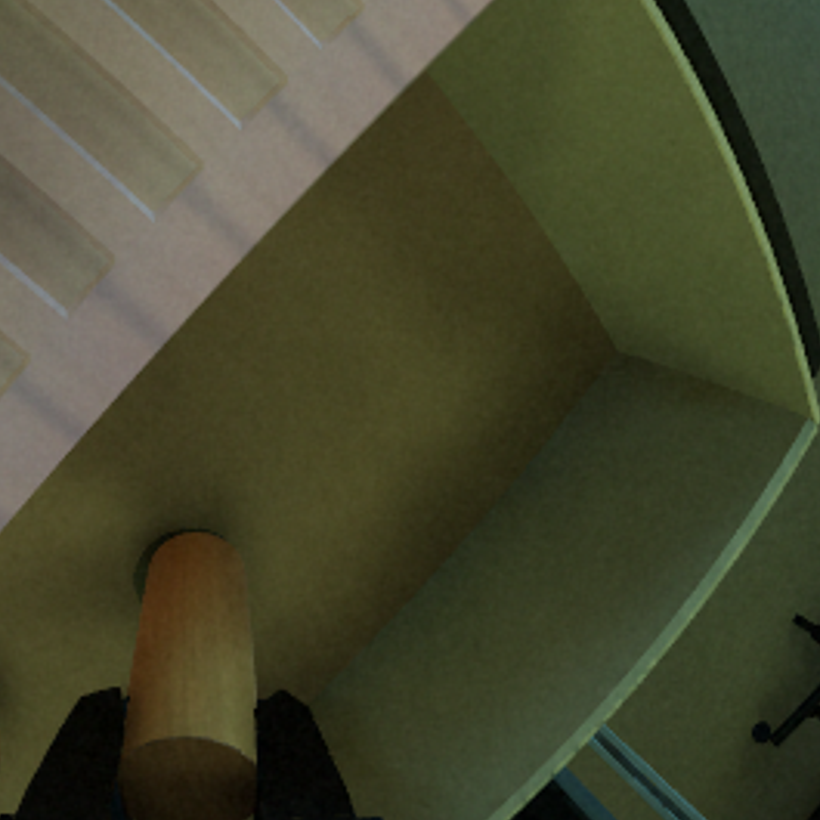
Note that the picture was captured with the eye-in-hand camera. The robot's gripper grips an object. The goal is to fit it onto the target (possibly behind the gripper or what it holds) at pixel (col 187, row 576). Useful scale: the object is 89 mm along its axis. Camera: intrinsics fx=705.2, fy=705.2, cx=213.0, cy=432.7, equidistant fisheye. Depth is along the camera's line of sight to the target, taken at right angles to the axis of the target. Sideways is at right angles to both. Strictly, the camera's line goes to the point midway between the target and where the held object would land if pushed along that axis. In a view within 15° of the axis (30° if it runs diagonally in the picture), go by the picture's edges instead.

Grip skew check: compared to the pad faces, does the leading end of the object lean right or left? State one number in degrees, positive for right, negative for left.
0
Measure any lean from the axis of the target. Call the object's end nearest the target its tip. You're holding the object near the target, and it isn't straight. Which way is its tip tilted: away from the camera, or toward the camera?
away
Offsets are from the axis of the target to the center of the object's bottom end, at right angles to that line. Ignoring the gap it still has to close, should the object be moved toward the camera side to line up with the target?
No
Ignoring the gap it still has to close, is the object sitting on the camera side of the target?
Yes
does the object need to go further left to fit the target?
yes
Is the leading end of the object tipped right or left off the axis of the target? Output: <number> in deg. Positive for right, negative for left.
13
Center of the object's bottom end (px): (196,575)
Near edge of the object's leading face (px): (178,534)
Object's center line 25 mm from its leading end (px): (195,619)
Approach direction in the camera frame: [-0.26, -0.31, 0.91]
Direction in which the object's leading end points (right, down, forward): [0.00, -0.29, 0.96]
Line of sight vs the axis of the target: 33°
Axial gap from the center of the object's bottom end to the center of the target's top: 10.8 mm
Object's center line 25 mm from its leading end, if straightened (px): (219,620)
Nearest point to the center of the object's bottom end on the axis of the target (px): (195,594)
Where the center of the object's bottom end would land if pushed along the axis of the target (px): (188,558)
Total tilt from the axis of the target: 15°
